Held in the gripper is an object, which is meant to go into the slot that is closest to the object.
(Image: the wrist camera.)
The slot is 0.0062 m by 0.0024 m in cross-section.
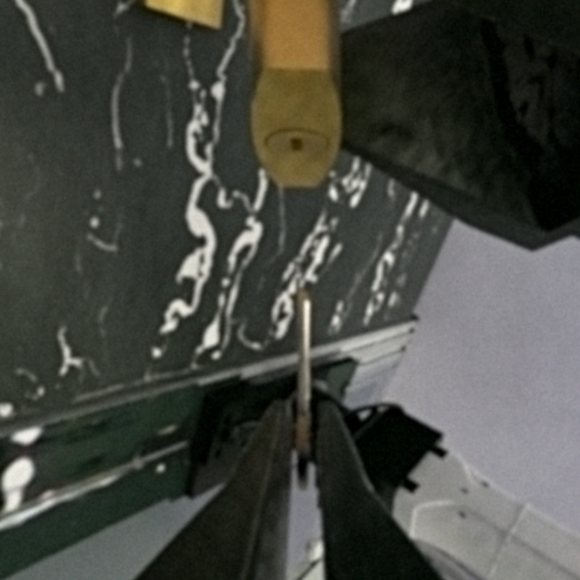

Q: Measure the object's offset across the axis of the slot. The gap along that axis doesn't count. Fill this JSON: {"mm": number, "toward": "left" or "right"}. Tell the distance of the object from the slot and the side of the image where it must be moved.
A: {"mm": 0.8, "toward": "left"}

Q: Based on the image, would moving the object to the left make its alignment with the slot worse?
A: No

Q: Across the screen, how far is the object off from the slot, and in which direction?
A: 0.8 mm to the right

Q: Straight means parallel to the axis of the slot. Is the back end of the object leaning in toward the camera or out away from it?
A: away

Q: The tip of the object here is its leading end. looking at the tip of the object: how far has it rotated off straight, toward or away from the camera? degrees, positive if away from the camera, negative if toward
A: -5°

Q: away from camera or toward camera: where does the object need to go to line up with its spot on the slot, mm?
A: toward camera, 6.7 mm

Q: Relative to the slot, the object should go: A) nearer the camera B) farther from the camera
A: A
